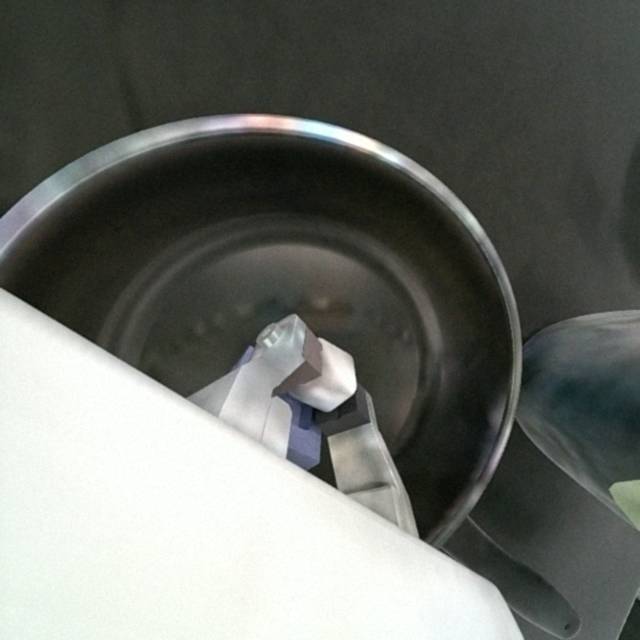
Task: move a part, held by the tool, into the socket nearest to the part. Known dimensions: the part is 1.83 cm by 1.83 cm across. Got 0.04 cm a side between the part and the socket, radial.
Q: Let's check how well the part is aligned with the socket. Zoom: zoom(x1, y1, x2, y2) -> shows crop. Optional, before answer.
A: zoom(230, 320, 370, 460)
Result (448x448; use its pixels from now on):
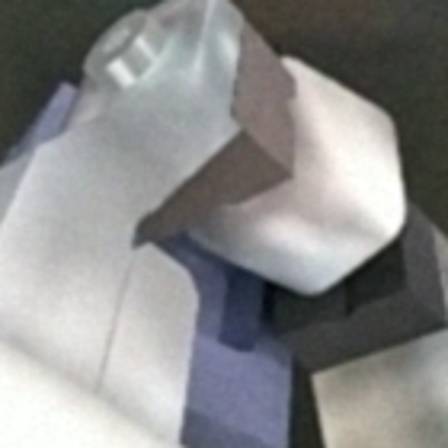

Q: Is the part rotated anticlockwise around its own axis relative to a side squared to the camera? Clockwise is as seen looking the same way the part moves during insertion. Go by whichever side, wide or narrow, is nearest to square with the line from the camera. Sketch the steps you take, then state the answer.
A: Across its leading end, its midline runs from (188, 184) to (309, 242)
Square to the camera, that would run from (204, 158) to (299, 273)
So it's rolled about 33° anticlockwise
=> Yes

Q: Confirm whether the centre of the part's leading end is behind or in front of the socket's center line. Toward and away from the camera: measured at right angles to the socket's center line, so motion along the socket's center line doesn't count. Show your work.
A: Leading end at (251, 214), socket at (204, 263)
Gap along the axis ≈ 13.4 mm
Pushed straight in, it lands at (193, 269)
Its miss has a component of 12.8 px toward the viewer
Scale that way ≈ 5.9 px/mm
Offset = 12.8 / 5.9 = 2.2 mm
=> In front

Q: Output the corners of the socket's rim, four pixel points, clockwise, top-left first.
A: (159, 177), (268, 236), (256, 360), (123, 297)

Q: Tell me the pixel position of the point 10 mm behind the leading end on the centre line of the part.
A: (299, 170)

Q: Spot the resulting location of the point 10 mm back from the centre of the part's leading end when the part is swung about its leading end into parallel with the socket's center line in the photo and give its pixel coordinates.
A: (300, 168)
